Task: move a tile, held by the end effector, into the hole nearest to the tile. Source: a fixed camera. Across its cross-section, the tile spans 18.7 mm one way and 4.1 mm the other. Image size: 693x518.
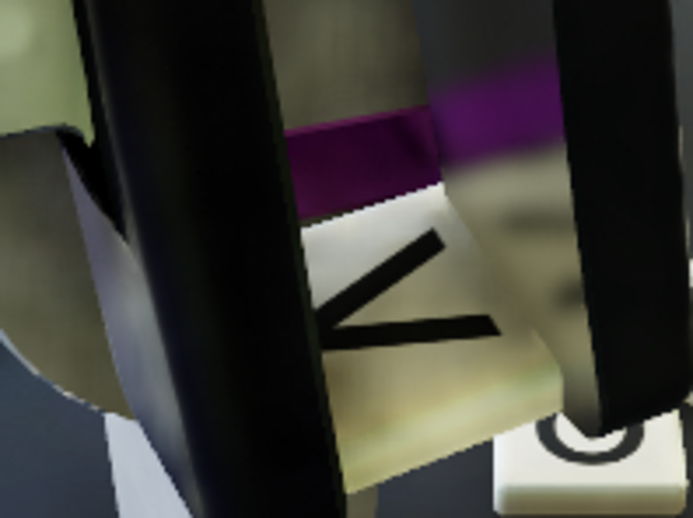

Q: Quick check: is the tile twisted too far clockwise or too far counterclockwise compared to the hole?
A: counterclockwise

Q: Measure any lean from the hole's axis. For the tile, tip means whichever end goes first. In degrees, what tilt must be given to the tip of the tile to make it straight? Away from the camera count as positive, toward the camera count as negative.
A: +7°

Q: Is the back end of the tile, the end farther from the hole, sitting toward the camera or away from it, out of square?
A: Away from it

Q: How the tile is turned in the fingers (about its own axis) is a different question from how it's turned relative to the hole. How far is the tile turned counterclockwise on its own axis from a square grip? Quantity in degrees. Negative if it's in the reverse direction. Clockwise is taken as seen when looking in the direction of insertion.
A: 3

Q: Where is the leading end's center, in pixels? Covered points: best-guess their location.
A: [328, 239]

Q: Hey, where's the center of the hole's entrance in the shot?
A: [296, 174]

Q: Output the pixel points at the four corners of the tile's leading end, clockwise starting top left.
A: [176, 264], [464, 169], [468, 216], [186, 311]

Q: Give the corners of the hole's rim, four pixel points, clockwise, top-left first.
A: [133, 163], [447, 106], [445, 184], [137, 246]

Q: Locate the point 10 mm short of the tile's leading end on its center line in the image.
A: [388, 342]

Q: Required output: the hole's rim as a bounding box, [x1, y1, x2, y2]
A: [133, 106, 447, 246]

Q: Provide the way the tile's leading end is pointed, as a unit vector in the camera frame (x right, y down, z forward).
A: [-0.52, -0.60, 0.60]

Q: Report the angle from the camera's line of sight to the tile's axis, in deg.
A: 46°

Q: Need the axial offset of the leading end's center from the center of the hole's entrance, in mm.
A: 7.0 mm

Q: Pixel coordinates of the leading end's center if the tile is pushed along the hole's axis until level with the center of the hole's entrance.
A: [289, 183]

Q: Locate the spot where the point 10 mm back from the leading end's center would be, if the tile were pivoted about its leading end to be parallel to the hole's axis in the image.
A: [388, 326]
